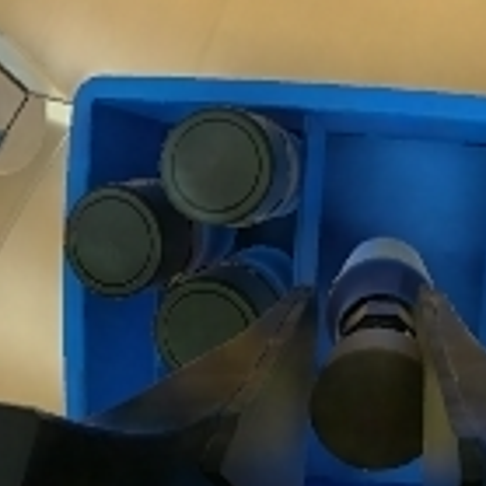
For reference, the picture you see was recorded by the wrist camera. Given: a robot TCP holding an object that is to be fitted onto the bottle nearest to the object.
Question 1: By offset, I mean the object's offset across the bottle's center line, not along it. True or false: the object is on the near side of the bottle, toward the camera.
False
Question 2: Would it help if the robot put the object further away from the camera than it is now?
No
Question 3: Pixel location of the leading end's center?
(378, 384)
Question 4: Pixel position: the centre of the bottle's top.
(380, 352)
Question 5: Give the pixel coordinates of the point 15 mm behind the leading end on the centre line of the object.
(376, 406)
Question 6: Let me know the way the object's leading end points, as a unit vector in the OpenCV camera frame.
[0.02, -0.03, 1.00]
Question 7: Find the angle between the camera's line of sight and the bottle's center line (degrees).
15°
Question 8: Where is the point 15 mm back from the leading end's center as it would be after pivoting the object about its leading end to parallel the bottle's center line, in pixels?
(377, 406)
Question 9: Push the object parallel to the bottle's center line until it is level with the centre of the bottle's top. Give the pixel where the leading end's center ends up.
(379, 364)
